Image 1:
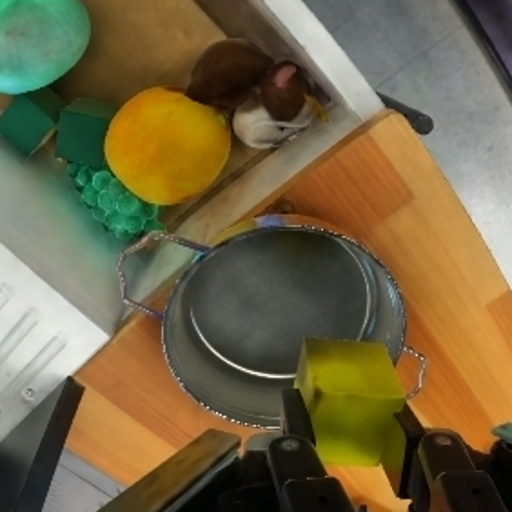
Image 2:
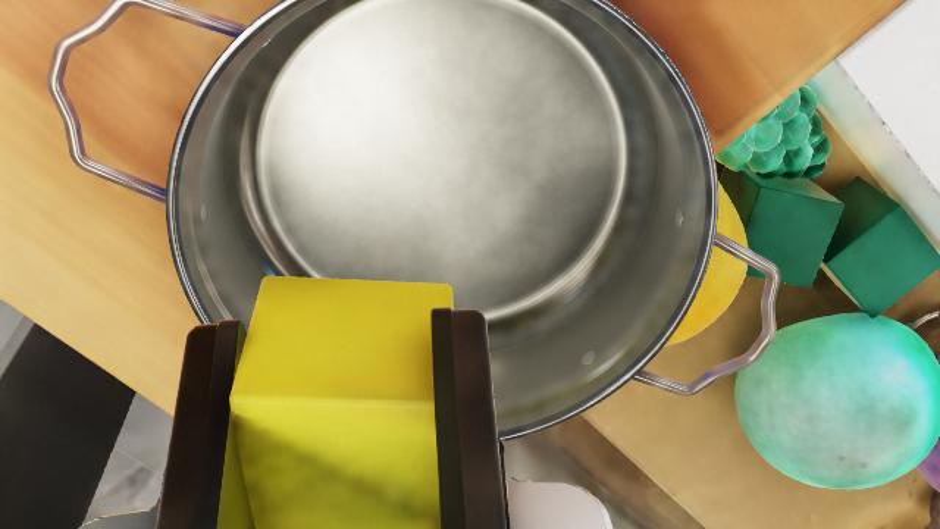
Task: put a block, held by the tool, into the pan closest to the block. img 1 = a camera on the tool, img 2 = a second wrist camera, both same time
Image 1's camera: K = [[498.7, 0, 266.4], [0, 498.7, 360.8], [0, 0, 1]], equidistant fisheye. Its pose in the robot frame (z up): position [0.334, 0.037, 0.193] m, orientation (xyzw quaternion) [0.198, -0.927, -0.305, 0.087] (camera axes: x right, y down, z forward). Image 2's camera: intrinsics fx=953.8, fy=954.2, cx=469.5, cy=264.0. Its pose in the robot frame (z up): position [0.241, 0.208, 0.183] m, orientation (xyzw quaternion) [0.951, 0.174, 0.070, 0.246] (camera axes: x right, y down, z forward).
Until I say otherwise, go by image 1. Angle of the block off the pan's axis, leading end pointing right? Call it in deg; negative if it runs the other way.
-1

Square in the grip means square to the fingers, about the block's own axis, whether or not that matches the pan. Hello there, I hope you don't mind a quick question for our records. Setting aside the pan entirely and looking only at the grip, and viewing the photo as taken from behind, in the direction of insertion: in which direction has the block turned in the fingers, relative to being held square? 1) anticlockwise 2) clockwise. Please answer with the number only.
2

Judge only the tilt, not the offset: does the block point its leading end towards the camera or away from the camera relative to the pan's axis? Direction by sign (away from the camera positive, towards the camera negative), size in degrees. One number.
1

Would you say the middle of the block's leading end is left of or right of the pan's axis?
Right

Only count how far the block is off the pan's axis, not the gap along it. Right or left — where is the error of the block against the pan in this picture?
Right
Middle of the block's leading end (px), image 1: (335, 375)
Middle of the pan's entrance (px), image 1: (286, 341)
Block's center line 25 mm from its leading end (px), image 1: (348, 424)
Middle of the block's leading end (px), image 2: (356, 360)
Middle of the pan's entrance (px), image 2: (445, 236)
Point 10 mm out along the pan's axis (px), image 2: (447, 263)
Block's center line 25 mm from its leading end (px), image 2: (345, 471)
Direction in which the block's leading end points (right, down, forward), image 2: [-0.04, -0.51, 0.86]
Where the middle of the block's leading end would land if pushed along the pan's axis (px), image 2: (365, 268)
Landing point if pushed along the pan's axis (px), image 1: (324, 329)

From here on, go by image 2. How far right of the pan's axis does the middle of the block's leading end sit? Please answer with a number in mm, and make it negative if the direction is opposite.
-14.5

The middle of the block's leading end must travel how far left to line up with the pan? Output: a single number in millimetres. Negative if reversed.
-14.5
